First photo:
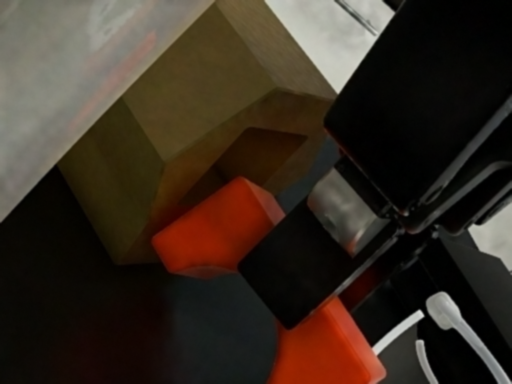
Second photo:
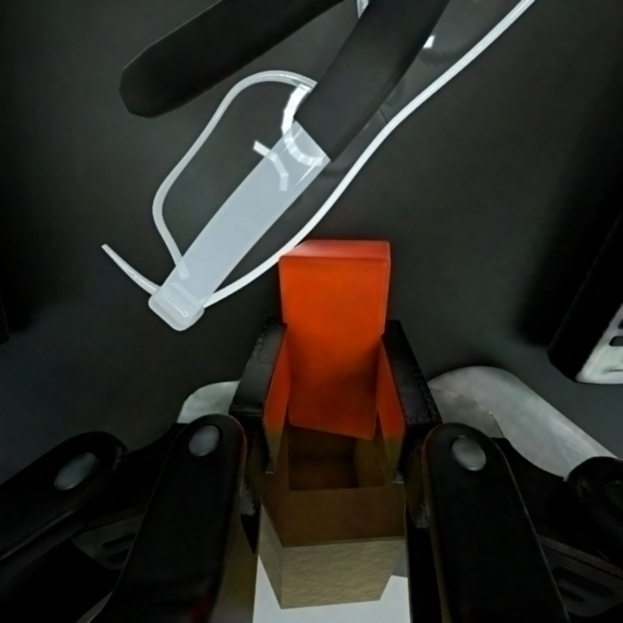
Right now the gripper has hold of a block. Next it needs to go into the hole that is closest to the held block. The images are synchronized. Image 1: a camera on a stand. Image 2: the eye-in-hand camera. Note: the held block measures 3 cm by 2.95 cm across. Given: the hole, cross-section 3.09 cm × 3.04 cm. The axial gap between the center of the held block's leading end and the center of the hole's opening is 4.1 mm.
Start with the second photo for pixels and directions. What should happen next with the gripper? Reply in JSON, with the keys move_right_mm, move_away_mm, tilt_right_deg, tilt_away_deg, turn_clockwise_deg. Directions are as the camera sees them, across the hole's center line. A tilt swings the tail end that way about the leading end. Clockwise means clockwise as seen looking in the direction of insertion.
{"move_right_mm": 0.0, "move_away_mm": -14.5, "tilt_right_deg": 6, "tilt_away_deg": -3, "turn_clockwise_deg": -19}
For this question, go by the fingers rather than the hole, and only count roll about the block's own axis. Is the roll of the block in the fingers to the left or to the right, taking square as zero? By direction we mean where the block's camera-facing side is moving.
Left
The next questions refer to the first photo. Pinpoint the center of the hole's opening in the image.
(244, 169)
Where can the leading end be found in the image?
(212, 213)
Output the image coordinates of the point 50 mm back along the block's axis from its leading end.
(309, 371)
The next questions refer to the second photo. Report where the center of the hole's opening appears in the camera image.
(331, 443)
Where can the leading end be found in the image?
(337, 404)
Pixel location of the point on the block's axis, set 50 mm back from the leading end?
(339, 282)
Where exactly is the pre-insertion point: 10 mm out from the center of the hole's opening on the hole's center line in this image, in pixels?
(334, 423)
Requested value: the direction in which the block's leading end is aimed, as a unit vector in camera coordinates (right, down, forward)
[0.02, 0.92, 0.40]
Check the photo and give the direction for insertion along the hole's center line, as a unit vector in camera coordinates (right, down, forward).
[-0.07, 0.88, 0.46]
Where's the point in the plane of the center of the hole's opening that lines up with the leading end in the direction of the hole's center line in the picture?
(335, 411)
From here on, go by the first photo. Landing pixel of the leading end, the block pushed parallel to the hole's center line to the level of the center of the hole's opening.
(204, 202)
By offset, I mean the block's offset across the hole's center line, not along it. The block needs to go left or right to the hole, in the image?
Right
